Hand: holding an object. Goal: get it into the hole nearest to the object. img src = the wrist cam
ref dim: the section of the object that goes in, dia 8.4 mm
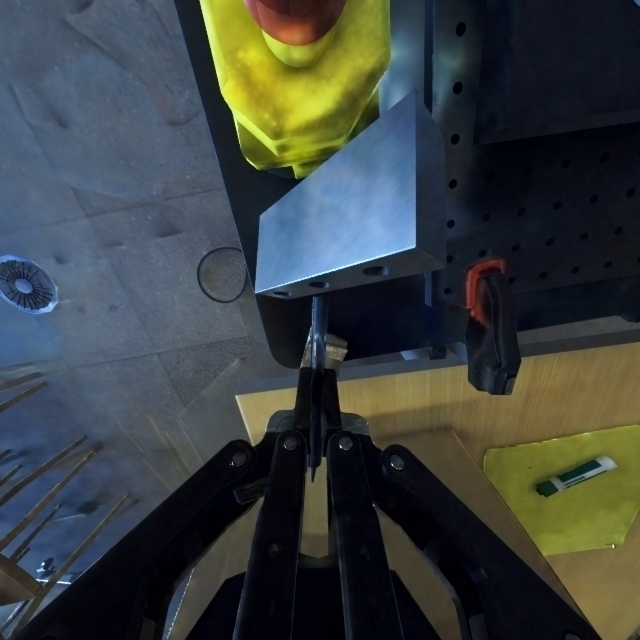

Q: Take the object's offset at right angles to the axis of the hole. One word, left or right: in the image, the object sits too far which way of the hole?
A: right

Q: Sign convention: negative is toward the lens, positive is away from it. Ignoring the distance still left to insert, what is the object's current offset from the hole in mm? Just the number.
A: 7.9

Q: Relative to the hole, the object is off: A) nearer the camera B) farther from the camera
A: B

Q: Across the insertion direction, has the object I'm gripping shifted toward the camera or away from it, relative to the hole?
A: It has shifted away from the camera.

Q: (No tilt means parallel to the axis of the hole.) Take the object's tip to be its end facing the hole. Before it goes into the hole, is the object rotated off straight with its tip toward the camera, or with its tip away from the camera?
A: It's rotated with its tip toward the camera.

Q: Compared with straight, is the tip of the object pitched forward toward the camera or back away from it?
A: The tip is pitched forward toward the camera.

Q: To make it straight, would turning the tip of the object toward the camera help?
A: No
